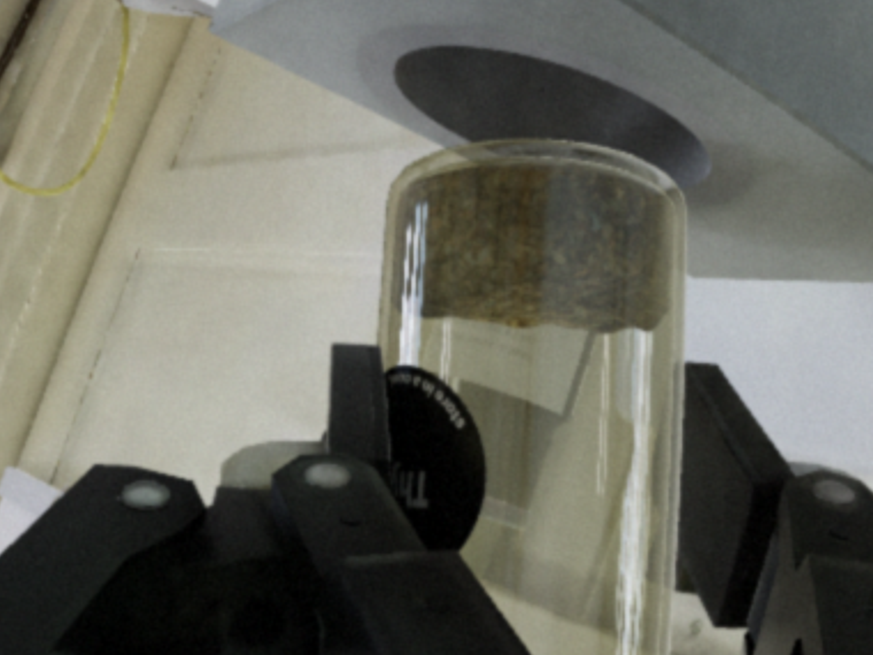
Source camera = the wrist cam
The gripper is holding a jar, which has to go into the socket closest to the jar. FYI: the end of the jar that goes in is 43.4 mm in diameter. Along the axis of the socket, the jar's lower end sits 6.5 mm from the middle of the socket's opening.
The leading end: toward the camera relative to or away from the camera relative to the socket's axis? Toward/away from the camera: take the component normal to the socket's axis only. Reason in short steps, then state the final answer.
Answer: Leading end at x=537, y=177, socket at x=550, y=123
Gap along the axis ≈ 6.5 mm
Pushed straight in, it lands at x=550, y=137
Its miss has a component of 12.7 px away from the camera
Scale that way ≈ 2.17 px/mm
Offset = 12.7 / 2.17 = 5.9 mm
So: Away

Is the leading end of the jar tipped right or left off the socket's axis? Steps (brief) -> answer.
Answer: Leading end at x=537, y=177
50 mm back along its center line: x=520, y=527
If it were straight, that would be at x=427, y=509
The difference has a component of 93.3 px right
At about 7.19 px/mm, that's 93.3 / 7.19 = 13.0 mm
Its tail end leans asin(13.0 / 50) = 15° that way, so its leading end points left
So: Left

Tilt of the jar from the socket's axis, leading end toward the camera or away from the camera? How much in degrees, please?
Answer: 2° away

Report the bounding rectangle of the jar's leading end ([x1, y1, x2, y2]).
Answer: [400, 131, 675, 215]

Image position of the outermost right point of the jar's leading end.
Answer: x=672, y=187

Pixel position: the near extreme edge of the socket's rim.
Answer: x=567, y=66

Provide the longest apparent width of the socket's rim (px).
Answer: 331

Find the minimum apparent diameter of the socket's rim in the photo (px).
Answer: 106

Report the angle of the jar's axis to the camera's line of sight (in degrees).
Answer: 73

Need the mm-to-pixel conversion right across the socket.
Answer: 7.1

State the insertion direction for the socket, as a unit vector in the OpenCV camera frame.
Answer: [0.33, -0.94, 0.11]

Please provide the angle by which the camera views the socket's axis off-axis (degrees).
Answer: 71
